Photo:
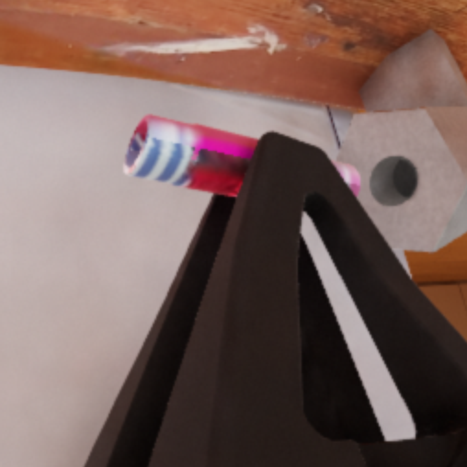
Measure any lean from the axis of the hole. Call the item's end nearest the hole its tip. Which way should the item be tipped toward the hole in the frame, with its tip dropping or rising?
rising

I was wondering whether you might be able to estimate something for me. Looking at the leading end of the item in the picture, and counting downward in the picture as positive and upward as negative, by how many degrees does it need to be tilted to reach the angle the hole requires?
-20°

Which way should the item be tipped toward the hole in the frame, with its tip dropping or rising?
rising

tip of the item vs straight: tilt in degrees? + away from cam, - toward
-11°

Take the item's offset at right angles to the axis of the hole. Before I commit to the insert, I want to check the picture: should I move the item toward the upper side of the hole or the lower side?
Move it toward the lower side in the picture.

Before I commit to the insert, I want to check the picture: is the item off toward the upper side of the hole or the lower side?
It's off toward the upper side in the picture.

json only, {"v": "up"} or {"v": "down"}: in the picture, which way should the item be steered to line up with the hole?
{"v": "down"}

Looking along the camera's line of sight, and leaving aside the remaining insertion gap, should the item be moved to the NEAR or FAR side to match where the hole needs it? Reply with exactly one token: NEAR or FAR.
FAR

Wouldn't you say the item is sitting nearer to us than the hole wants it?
Yes

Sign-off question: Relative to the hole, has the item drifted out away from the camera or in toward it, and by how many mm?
In toward the camera, 3.3 mm
